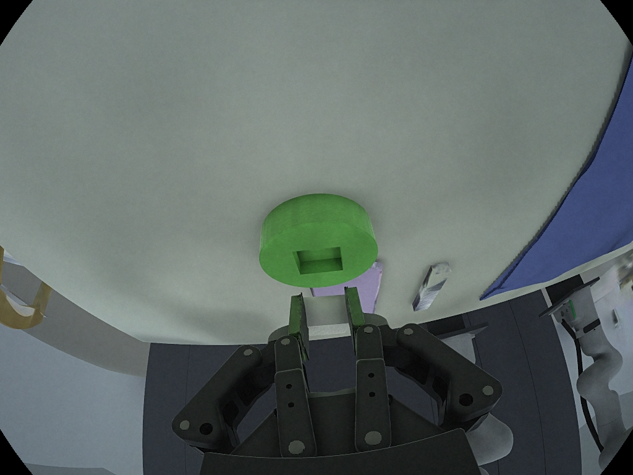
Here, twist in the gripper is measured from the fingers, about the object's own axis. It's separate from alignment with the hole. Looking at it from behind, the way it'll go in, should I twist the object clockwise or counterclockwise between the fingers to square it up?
counterclockwise
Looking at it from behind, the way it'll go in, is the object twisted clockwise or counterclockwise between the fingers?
clockwise
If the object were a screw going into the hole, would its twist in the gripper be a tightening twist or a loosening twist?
It would be a tightening twist of 9.6 degrees.
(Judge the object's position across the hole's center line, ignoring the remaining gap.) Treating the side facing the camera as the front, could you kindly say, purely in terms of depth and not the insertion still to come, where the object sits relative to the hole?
Behind it
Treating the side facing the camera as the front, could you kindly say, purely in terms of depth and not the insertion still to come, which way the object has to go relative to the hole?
Toward the front
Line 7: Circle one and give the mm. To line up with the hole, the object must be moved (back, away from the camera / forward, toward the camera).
Forward, toward the camera, 9.3 mm
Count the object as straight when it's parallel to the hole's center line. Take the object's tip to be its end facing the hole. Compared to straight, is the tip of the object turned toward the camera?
Yes
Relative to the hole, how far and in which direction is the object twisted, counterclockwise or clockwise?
It's twisted 7.9° clockwise.
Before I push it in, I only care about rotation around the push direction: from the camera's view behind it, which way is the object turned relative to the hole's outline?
Clockwise
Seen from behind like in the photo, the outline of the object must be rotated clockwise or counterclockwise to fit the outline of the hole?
counterclockwise
